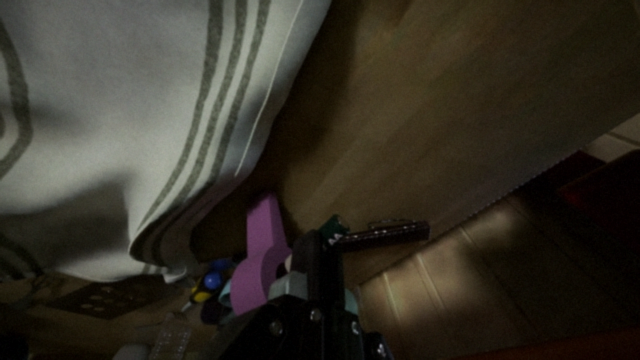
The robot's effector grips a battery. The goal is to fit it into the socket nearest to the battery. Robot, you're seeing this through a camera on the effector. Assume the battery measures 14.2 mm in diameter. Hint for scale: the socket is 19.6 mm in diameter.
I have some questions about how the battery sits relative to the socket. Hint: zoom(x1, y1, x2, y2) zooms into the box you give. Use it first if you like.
zoom(230, 210, 360, 340)
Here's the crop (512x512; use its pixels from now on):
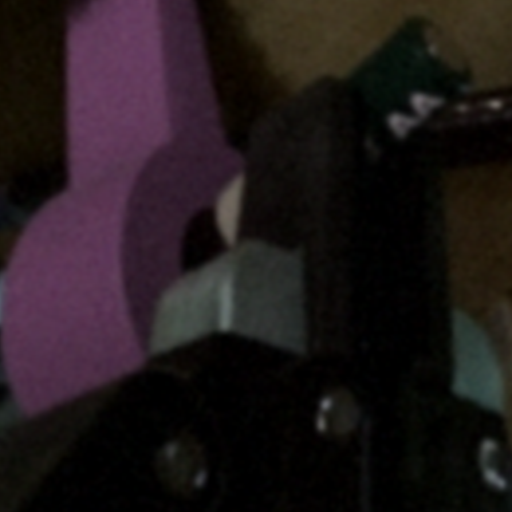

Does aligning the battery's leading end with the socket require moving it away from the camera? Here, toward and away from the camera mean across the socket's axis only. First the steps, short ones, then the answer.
Leading end at (242, 229), socket at (220, 262)
Gap along the axis ≈ 9.2 mm
Pushed straight in, it lands at (203, 245)
Its miss has a component of 11.5 px towards the camera
Scale that way ≈ 3.83 px/mm
Offset = 11.5 / 3.83 = 3.0 mm
Answer: Yes

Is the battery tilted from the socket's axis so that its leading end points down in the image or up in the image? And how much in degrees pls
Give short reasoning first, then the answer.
Leading end at (242, 229)
50 mm back along its center line: (442, 49)
If it were straight, that would be at (493, 123)
The difference has a component of 87.5 px up in the image
At about 6.85 px/mm, that's 87.5 / 6.85 = 12.8 mm
Its rear end leans asin(12.8 / 50) = 15° that way, so its leading end points down in the image
Answer: Down, 15°

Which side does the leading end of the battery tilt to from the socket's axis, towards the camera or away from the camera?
Away

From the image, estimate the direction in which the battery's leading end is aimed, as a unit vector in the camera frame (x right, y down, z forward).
[-0.66, 0.69, 0.29]
